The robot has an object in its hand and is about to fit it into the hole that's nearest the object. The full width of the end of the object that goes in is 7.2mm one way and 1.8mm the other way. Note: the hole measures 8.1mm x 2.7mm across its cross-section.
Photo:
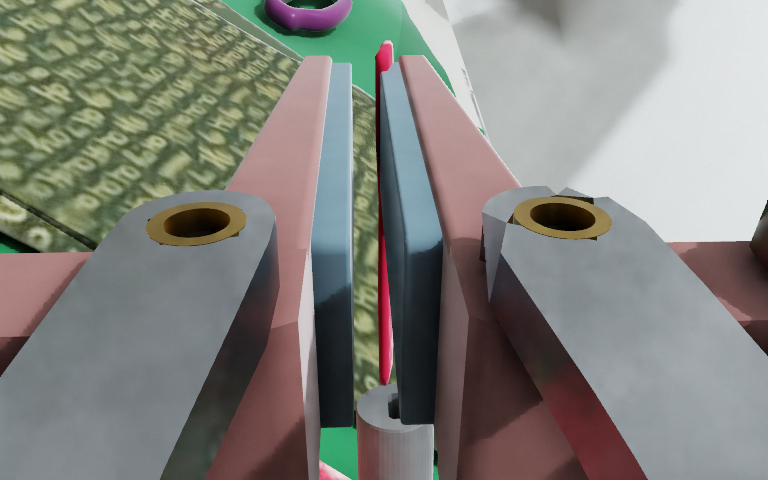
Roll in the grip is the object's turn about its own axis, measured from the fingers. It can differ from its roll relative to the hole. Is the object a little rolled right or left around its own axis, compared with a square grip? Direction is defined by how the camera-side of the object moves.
left

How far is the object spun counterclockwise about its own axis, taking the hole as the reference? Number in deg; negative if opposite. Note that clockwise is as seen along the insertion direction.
-12

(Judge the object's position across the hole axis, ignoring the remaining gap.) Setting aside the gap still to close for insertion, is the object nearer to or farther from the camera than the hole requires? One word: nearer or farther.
farther

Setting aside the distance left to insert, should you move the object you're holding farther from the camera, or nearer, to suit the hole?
Nearer

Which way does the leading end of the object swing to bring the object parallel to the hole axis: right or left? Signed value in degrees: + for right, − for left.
+1

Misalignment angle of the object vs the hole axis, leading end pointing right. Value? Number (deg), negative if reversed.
-1

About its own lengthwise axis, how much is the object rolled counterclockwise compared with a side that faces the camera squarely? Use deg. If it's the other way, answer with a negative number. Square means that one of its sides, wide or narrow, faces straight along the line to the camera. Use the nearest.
-10

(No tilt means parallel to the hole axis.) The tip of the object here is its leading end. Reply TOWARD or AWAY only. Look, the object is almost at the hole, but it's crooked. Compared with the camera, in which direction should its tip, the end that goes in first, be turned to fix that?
TOWARD

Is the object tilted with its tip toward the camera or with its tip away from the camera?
It's tilted 4° with its tip away from the camera.
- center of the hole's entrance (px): (395, 405)
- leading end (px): (385, 376)
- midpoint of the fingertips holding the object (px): (366, 126)
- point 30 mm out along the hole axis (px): (394, 257)
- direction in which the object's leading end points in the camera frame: [0.00, 0.90, 0.44]
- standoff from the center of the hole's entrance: 3.3 mm
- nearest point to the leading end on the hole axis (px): (395, 390)
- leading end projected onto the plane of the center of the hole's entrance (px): (386, 391)
